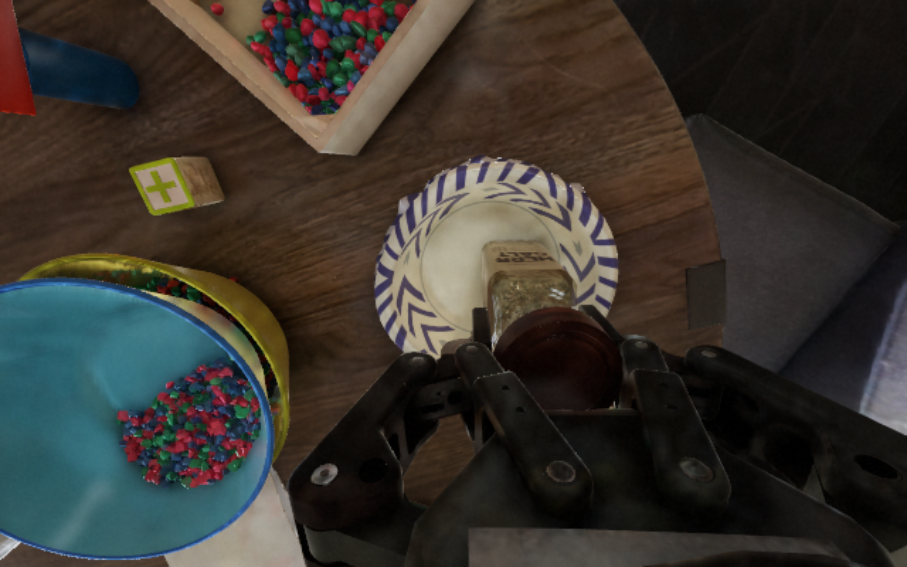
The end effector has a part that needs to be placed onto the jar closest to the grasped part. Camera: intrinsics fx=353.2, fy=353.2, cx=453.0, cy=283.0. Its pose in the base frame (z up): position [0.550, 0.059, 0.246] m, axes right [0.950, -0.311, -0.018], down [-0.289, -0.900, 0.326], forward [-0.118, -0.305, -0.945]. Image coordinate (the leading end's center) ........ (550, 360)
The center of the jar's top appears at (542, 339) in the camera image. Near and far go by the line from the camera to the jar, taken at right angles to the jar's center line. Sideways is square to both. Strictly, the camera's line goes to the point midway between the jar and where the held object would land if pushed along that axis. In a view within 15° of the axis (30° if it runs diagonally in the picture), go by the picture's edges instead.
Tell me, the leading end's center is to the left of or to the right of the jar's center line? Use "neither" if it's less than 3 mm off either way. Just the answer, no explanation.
neither
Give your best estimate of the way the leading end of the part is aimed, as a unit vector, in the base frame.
[0.00, -0.01, -1.00]
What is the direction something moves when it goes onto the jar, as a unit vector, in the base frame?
[0.00, 0.00, -1.00]
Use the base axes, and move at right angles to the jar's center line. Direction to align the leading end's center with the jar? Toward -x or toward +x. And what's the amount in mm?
1 mm +x
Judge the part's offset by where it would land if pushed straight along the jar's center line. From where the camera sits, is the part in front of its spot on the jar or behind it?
in front
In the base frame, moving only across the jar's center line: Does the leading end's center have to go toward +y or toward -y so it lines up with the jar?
-y
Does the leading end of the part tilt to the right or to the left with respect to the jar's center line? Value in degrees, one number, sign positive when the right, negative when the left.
0
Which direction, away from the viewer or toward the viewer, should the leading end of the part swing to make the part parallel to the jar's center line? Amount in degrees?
1 deg toward
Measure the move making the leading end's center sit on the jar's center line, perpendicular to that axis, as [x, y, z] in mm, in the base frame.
[1.2, -5.8, 0.0]
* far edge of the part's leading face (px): (571, 405)
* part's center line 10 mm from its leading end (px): (557, 375)
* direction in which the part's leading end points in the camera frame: [0.03, -0.32, 0.95]
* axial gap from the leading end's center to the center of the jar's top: 25 mm
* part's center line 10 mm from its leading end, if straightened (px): (557, 376)
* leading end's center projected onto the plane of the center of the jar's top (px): (536, 329)
